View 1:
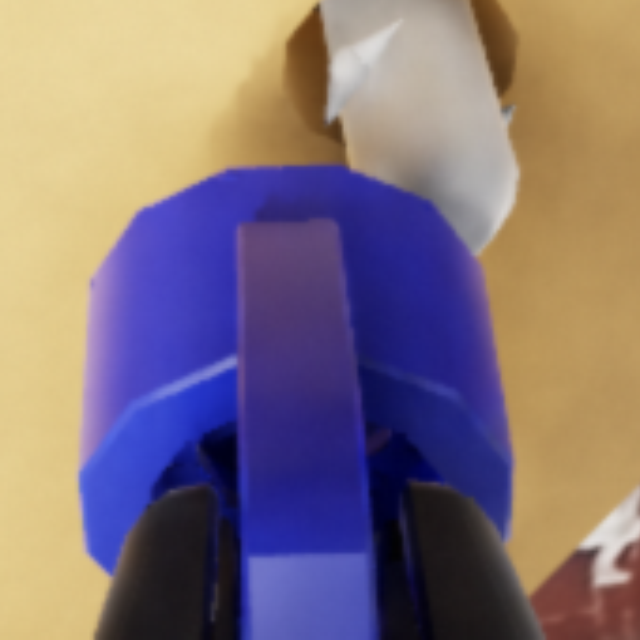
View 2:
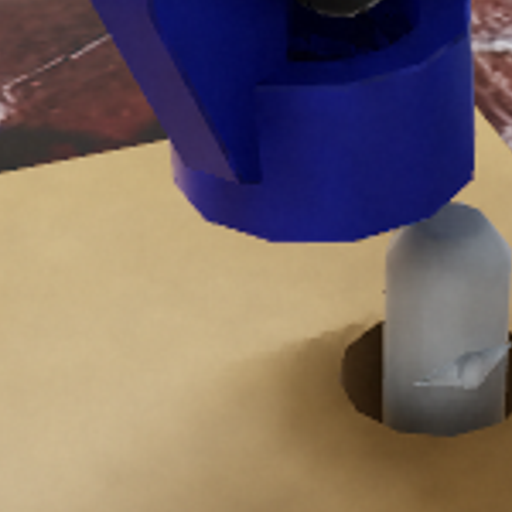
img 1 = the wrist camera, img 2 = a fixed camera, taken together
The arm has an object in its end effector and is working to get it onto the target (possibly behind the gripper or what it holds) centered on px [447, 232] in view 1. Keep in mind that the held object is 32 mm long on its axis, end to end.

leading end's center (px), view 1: [287, 303]
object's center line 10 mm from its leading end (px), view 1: [295, 469]
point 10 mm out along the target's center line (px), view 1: [484, 388]
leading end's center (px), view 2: [328, 166]
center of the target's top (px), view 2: [450, 219]
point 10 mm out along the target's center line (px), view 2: [453, 100]
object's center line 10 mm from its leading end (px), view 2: [318, 43]
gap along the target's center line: 2.1 mm
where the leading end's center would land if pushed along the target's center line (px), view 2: [328, 191]
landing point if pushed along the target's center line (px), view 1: [282, 271]
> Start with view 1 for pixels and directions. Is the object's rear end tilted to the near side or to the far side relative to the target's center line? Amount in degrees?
1 degree to the near side
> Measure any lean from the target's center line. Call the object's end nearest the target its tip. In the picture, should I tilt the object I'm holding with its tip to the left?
Yes
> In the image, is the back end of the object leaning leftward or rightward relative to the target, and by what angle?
Leftward, 4°
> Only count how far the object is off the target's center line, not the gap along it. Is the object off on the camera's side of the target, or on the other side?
the other side
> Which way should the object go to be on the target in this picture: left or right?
right
